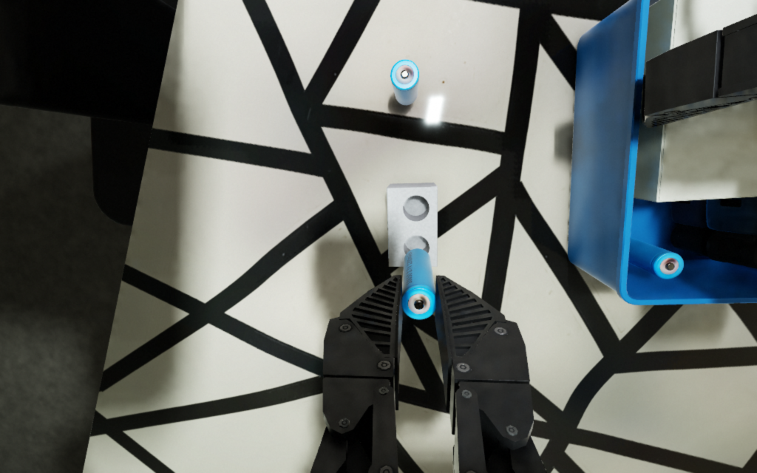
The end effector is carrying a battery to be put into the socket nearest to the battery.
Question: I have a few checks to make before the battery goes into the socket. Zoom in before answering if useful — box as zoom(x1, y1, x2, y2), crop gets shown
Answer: zoom(370, 220, 470, 320)
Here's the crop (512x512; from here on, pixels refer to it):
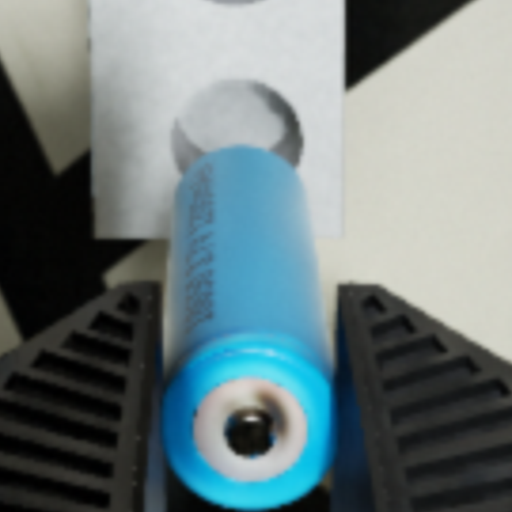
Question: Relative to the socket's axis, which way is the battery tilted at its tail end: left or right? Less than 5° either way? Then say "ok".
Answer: ok
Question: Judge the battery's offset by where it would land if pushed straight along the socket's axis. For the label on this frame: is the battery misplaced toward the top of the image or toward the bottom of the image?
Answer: Bottom
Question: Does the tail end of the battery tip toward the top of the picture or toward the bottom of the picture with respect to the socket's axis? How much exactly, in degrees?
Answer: Down, 3°
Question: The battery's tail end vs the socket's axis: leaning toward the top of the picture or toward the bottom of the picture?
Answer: Down
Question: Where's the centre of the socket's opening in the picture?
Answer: [236, 142]
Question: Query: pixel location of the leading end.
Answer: [240, 208]
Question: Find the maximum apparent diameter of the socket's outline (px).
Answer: 132 px
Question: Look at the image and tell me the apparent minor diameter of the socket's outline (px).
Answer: 127 px
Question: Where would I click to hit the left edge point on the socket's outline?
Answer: [171, 141]
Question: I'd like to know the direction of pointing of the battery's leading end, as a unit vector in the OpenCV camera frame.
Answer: [0.09, -0.27, 0.96]
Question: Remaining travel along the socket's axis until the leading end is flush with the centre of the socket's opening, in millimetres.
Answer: Can't tell exactly when looking along the axis: probably 19 to 47 mm. A look from the side would help.
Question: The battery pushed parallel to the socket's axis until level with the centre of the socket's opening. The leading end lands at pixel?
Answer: [238, 160]
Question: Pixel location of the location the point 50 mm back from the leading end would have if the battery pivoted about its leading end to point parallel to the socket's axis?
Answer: [247, 335]
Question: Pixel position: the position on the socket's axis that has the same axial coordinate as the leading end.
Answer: [239, 188]
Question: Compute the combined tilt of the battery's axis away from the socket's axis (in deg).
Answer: 3°
